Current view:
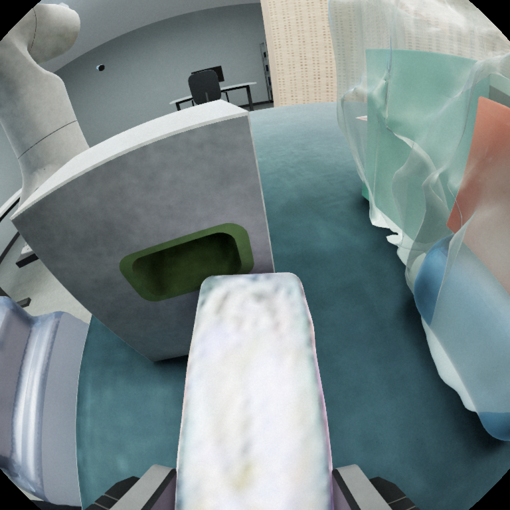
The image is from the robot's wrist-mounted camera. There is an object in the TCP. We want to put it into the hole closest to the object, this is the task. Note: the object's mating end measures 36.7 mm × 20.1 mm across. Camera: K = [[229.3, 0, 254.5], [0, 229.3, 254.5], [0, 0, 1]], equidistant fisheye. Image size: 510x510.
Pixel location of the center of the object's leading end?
[252, 285]
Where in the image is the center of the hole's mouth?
[187, 267]
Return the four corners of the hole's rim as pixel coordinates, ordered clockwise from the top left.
[126, 261], [231, 228], [244, 272], [153, 298]
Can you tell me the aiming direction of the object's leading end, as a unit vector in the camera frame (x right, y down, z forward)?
[-0.02, -0.69, 0.72]
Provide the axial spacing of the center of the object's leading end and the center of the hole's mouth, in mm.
5
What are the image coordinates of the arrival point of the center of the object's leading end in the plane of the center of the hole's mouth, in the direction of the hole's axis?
[248, 275]
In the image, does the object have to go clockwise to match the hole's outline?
No.
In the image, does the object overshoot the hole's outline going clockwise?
Yes.
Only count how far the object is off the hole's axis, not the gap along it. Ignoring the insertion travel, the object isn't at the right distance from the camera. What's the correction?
Bring it closer to the camera.
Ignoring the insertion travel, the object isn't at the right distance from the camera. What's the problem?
It's too far from the camera.
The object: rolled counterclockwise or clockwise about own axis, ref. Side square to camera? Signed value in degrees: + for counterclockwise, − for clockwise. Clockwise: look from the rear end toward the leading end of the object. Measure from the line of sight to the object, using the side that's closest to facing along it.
2
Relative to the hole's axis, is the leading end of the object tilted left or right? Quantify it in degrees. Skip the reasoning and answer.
13° right
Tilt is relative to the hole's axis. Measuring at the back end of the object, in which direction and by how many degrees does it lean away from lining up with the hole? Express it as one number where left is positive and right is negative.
+13°
